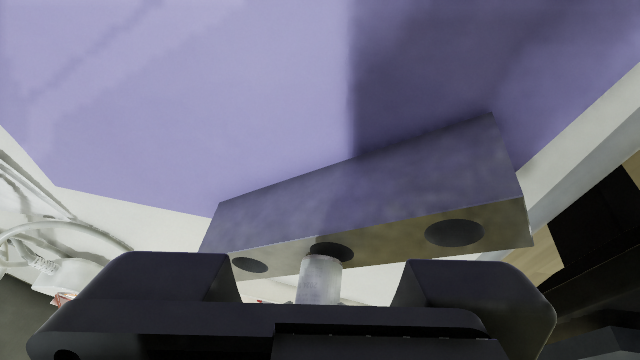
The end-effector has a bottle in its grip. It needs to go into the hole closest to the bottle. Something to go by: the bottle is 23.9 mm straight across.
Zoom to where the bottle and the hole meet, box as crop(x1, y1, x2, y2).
crop(270, 240, 370, 340)
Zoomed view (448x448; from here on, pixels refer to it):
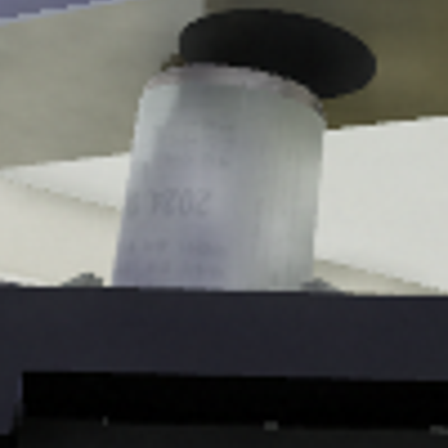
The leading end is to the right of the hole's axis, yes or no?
No
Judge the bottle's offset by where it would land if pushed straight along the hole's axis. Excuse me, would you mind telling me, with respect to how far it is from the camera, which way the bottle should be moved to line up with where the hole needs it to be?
Nearer the camera
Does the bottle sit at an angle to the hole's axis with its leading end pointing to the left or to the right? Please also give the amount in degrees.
Left, 1 deg
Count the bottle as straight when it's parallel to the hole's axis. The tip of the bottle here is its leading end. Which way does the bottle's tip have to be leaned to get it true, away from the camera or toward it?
Away
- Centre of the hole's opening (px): (276, 57)
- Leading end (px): (235, 92)
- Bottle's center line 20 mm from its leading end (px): (214, 254)
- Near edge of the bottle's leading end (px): (238, 63)
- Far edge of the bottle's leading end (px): (232, 118)
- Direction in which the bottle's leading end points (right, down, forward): [0.13, -0.83, 0.54]
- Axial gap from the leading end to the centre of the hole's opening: 1.8 mm
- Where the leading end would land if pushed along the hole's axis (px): (237, 79)
